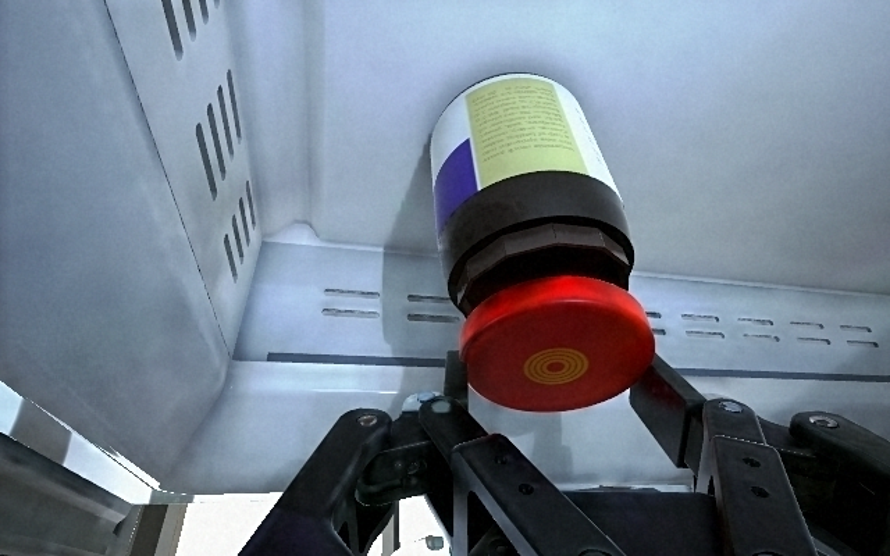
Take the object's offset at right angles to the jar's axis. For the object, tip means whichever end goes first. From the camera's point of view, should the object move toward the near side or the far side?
Toward the near side.
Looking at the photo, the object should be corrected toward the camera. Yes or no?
Yes
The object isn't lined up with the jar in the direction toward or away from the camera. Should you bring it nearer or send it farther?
Nearer
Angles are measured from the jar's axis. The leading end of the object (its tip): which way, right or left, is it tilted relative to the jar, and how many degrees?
Right, 2°
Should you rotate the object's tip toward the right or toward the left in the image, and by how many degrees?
Toward the left, 2°
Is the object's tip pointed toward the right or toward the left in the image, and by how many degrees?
Toward the right, 2°
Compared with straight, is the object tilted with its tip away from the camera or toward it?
It's tilted with its tip away from the camera.
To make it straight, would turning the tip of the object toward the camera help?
Yes
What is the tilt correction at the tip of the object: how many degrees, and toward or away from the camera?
10° toward the camera
